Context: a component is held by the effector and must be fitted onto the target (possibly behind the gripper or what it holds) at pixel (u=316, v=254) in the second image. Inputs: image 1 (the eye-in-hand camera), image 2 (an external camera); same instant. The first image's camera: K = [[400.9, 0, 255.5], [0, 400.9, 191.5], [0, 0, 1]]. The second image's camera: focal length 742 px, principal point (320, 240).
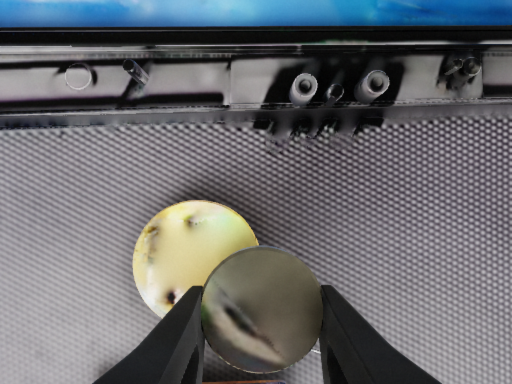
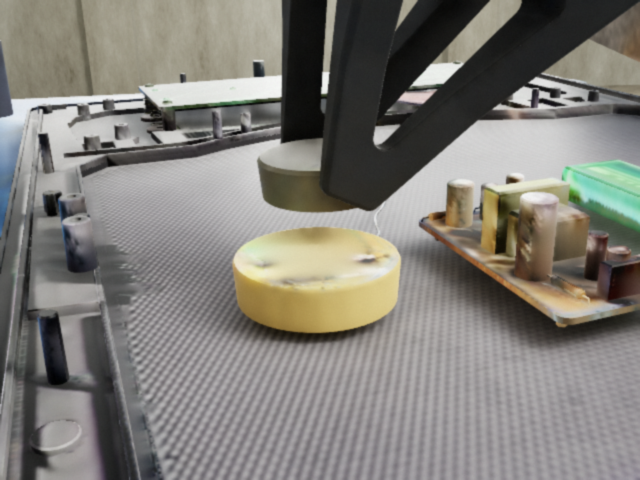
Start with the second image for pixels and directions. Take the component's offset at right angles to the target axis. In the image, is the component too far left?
No
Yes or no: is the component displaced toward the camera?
No
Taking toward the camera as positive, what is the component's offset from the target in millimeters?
-20.7 mm
